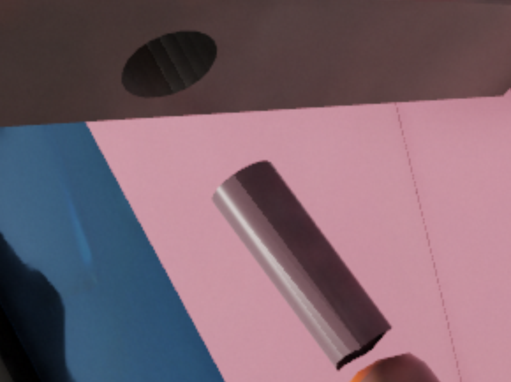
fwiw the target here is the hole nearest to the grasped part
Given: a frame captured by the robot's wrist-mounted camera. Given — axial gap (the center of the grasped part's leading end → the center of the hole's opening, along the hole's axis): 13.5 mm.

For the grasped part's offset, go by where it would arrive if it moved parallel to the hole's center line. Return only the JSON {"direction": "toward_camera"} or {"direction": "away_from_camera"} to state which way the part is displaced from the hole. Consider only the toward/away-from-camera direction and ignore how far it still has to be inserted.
{"direction": "away_from_camera"}
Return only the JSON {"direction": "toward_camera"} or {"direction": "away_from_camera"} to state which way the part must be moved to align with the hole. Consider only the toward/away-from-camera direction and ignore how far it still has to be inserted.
{"direction": "toward_camera"}
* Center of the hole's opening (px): (170, 65)
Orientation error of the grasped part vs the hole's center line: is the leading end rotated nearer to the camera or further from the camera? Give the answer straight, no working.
Nearer
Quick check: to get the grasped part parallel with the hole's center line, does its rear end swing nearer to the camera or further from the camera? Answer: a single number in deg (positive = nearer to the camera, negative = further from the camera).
5
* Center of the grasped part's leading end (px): (241, 181)
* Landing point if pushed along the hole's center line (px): (191, 92)
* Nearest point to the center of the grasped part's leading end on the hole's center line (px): (222, 160)
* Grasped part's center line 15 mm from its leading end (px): (314, 276)
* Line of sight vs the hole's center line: 59°
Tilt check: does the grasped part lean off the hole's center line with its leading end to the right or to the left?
Left
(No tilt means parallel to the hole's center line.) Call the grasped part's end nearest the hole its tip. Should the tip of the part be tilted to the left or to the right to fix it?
The tip should be tilted to the right.
